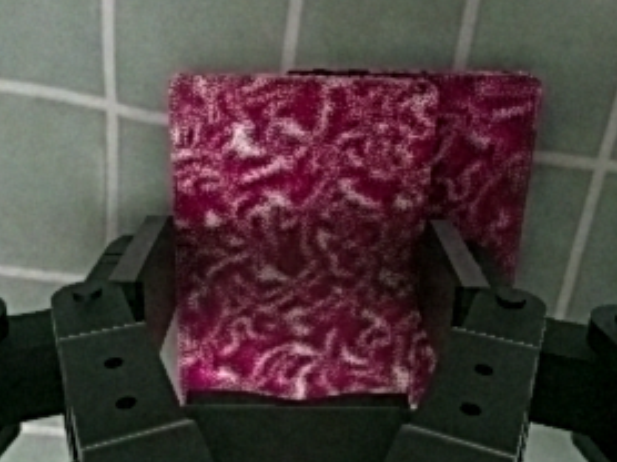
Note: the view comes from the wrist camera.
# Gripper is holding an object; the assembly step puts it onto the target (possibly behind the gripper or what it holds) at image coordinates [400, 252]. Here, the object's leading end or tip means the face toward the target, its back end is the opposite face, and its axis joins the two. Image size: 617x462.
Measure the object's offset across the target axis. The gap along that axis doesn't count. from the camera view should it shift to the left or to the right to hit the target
to the right
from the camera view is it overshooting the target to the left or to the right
to the left
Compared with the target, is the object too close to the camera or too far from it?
Too close
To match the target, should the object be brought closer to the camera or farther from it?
Farther
